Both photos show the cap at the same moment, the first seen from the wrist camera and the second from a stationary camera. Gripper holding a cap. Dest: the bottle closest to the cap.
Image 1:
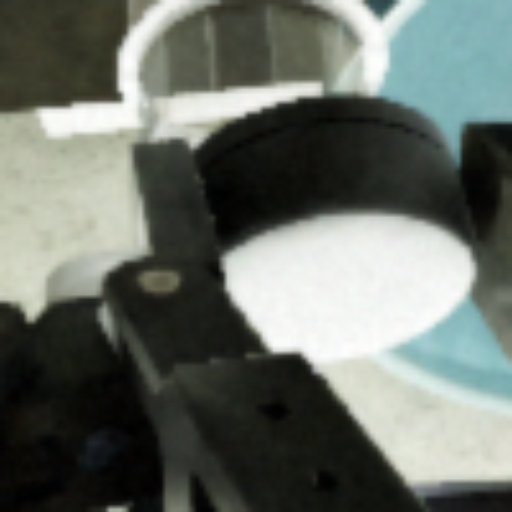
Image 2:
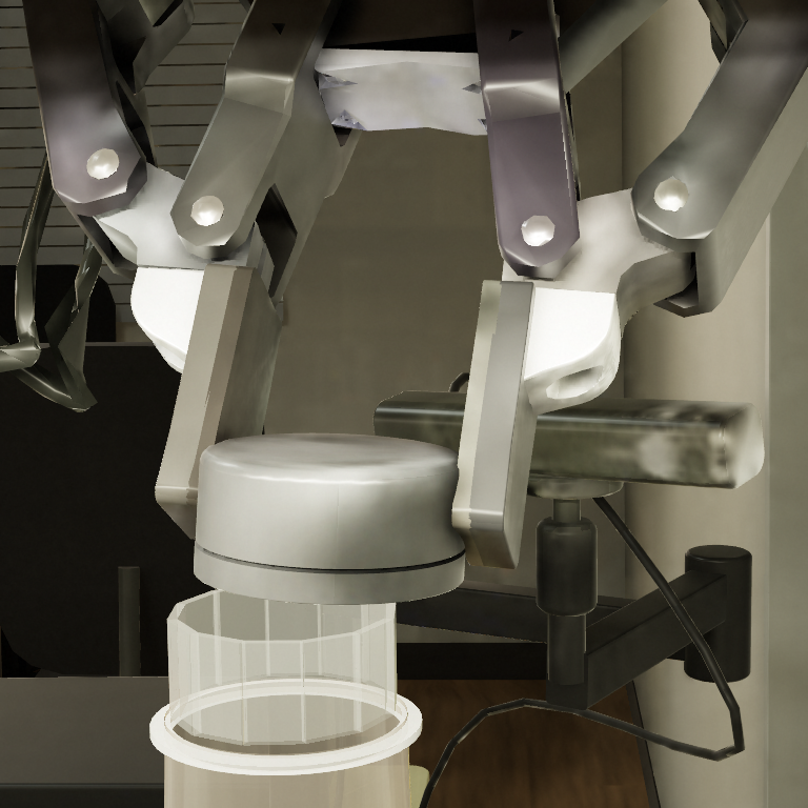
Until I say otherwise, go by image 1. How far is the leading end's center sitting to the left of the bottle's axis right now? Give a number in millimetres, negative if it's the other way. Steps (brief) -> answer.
Leading end at [309, 184], bottle at [257, 160]
Gap along the axis ≈ 4.9 mm
Pushed straight on, it lands at [306, 155]
Its miss has a component of 49.2 px to the right
Scale that way ≈ 7.27 px/mm
Offset = 49.2 / 7.27 = 6.8 mm
Answer: -6.8
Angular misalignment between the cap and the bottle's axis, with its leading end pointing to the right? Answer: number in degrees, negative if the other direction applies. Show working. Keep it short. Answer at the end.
Leading end at [309, 184]
10 mm back along its center line: [322, 243]
If it were straight, that would be at [316, 245]
The difference has a component of 5.6 px to the right
At about 7.7 px/mm, that's 5.6 / 7.7 = 0.7 mm
Its back end leans asin(0.7 / 10) = 4° that way, so its leading end points to the left
Answer: -4
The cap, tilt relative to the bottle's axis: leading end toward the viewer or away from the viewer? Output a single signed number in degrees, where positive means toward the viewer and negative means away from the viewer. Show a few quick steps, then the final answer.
If it were straight, the cap would be seen about 55° from end-on
It's seen about 53° from end-on
Its back end leans 55 - 53 = 2° toward the viewer, so its leading end points away from the viewer
Answer: -2
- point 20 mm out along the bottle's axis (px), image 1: [267, 282]
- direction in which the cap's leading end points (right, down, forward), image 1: [-0.05, -0.79, 0.61]
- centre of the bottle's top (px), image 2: [282, 610]
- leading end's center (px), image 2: [329, 576]
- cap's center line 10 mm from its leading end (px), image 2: [333, 507]
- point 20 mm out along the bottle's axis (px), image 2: [279, 472]
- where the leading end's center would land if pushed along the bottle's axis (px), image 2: [329, 610]
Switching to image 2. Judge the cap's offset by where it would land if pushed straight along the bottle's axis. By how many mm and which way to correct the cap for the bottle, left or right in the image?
6.7 mm left
